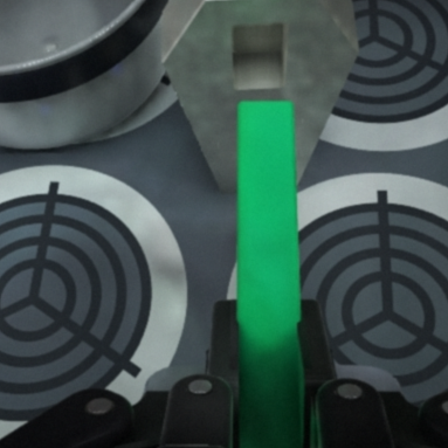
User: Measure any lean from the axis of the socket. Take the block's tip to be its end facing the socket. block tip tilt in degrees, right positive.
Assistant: 2

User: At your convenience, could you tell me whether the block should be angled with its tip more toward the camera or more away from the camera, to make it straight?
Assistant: Away

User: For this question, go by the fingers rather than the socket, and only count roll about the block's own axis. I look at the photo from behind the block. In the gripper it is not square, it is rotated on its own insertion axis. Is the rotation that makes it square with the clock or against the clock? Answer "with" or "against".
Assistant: against

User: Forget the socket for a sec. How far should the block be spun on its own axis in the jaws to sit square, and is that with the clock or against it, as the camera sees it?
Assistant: 2 degrees against the clock
